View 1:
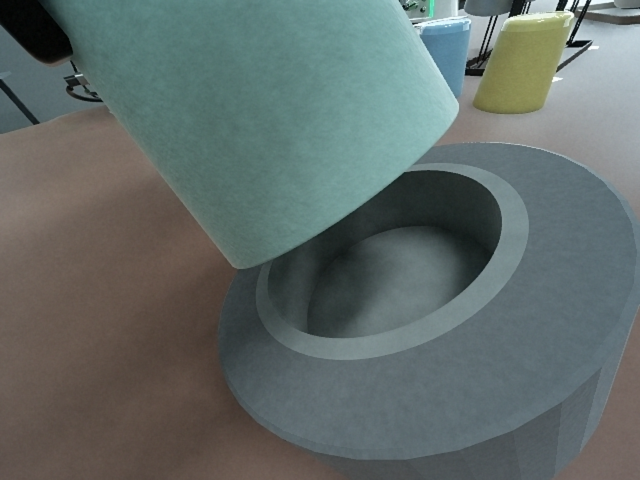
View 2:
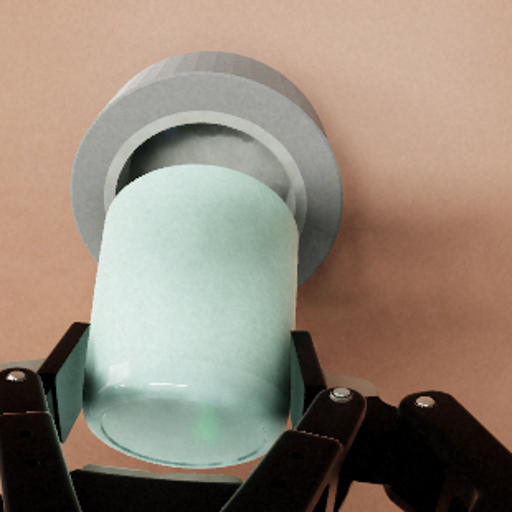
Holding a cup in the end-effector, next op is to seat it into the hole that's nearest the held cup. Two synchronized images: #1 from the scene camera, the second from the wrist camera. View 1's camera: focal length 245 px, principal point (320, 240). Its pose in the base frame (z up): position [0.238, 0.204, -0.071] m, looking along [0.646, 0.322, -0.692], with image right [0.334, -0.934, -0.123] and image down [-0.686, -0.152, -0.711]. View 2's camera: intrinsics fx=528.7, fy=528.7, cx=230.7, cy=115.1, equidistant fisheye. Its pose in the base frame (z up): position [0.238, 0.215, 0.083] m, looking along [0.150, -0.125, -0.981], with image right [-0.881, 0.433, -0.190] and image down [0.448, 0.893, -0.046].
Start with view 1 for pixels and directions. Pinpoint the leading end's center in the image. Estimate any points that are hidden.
(329, 184)

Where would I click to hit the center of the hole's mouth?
(362, 233)

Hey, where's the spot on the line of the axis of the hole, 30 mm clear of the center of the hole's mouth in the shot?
(321, 150)

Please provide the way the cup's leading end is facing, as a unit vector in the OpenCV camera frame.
[0.58, 0.75, 0.31]

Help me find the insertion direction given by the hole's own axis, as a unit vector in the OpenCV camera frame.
[0.46, 0.73, 0.51]

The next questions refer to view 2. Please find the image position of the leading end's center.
(200, 241)

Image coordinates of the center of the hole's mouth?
(203, 209)

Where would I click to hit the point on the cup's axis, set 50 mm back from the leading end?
(190, 351)

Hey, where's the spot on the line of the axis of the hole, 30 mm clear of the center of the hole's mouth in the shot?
(197, 247)

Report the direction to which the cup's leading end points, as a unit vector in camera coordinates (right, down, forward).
[0.02, -0.51, 0.86]

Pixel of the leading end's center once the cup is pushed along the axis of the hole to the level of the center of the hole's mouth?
(204, 217)

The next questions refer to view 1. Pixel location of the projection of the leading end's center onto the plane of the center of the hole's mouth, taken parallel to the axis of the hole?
(354, 231)

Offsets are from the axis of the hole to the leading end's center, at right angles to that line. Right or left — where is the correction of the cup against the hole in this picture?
Right

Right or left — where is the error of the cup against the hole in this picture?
Left

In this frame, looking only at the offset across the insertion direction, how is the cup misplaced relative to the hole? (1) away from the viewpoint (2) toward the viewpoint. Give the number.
1

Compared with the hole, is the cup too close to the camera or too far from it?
Too far

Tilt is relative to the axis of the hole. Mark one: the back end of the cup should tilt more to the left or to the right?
right

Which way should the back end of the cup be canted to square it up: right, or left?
It should be canted right.

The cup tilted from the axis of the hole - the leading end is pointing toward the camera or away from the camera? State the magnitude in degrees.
Toward, 11.1°

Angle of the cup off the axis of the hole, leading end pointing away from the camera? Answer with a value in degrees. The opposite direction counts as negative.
-11.1

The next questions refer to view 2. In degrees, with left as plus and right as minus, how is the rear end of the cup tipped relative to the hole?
-2.6°

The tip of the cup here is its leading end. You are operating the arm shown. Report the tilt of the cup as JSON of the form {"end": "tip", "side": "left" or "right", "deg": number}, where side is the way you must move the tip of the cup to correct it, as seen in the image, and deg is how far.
{"end": "tip", "side": "right", "deg": 2.6}
